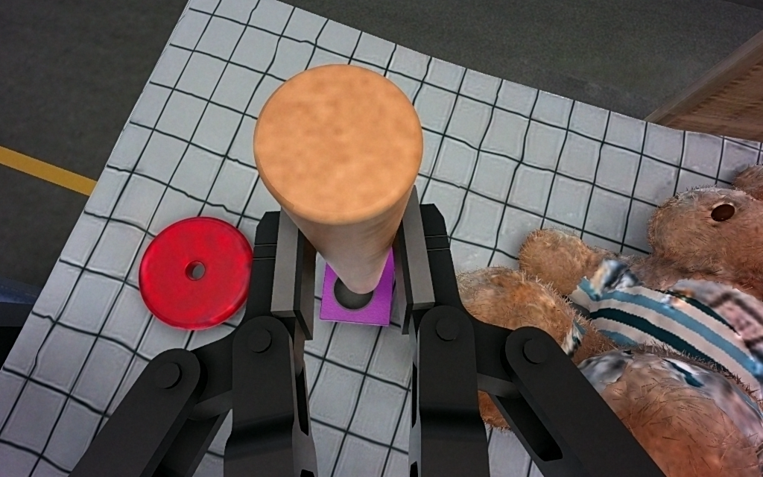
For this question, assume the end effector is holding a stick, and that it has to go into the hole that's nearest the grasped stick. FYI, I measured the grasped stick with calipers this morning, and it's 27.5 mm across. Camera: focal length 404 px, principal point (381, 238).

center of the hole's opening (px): (353, 289)
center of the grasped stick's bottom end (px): (361, 275)
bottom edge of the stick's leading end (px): (361, 294)
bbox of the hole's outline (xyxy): [333, 269, 373, 309]
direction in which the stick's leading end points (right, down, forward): [-0.03, 0.18, 0.98]
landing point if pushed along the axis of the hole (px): (362, 279)
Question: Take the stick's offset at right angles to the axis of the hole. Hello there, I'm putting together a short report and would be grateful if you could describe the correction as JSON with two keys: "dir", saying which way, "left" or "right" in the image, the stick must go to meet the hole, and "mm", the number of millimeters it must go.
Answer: {"dir": "left", "mm": 6.5}
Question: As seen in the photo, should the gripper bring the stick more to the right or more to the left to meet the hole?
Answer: It should bring it more to the left.
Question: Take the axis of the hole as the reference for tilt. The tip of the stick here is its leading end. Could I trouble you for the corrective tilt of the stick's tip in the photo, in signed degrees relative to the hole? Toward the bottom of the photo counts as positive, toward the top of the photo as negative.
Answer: +2.8°
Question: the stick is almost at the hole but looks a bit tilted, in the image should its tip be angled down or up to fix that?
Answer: its tip should be angled down.
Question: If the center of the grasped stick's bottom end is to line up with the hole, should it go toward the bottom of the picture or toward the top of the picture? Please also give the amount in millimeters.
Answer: 7.9 mm down
